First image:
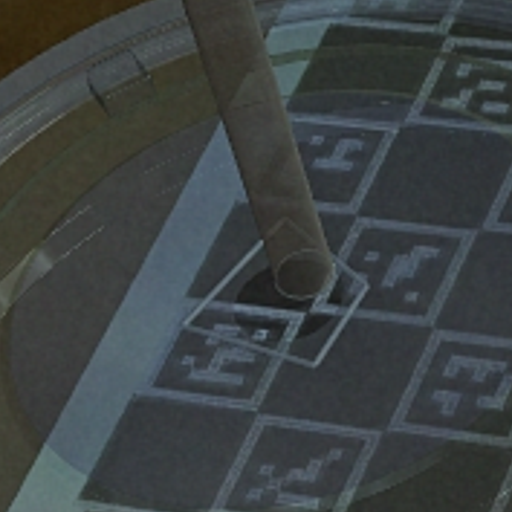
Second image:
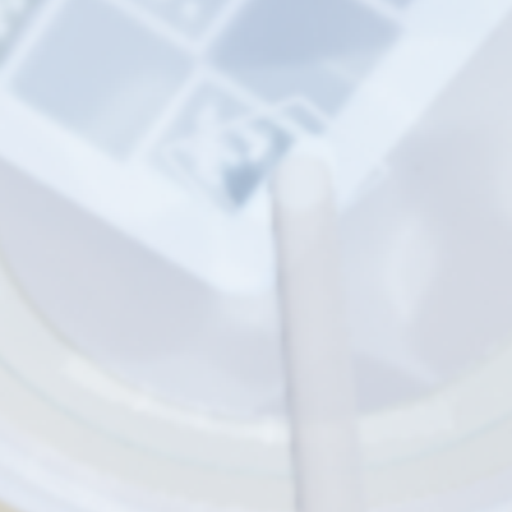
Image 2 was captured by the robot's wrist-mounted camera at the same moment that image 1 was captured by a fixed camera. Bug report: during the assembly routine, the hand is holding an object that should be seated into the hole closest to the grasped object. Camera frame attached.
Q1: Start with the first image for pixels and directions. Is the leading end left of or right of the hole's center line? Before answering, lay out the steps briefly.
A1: Leading end at (304, 275), hole at (274, 291)
Gap along the axis ≈ 4.2 mm
Pushed straight in, it lands at (313, 304)
Its miss has a component of 33.7 px right
Scale that way ≈ 10.23 px/mm
Offset = 33.7 / 10.23 = 3.3 mm
=> Right
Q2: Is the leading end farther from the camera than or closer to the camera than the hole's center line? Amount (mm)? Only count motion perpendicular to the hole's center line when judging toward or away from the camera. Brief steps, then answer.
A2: The first image: leading end at (304, 275), hole at (274, 291)
The second image: leading end at (300, 182), hole at (266, 184)
Let g be the gap along the axis, d the offset away from the first image's camera, and s the offset to the right in the first image
s ≈ 3.3 mm
In the first image it looks 0.6 mm out along the axis: 0.71 g + 0.7 d = 0.6
In the second image it looks 3.1 mm across the axis (right is positive): -1.0 d - 0.1 s = 3.1
Solving: g = 4.2 mm, d = -3.4 mm
=> Closer, 3.4 mm
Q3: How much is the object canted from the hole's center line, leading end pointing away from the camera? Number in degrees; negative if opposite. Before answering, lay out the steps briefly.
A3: If it were straight, the object would be seen about 46° from end-on
It's seen about 38° from end-on
Its tail end leans 46 - 38 = 8° closer to the camera, so its leading end points farther from the camera
=> +8
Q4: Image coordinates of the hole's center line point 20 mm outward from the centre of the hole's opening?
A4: (227, 146)
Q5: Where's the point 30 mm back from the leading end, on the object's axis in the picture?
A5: (241, 76)
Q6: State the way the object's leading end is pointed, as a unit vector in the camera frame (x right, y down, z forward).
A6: [0.17, 0.56, 0.81]
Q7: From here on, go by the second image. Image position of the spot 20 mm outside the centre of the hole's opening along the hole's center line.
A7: (249, 322)
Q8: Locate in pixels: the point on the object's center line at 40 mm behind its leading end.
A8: (328, 477)
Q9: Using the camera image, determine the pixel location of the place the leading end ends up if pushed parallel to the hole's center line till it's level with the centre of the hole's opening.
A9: (303, 154)
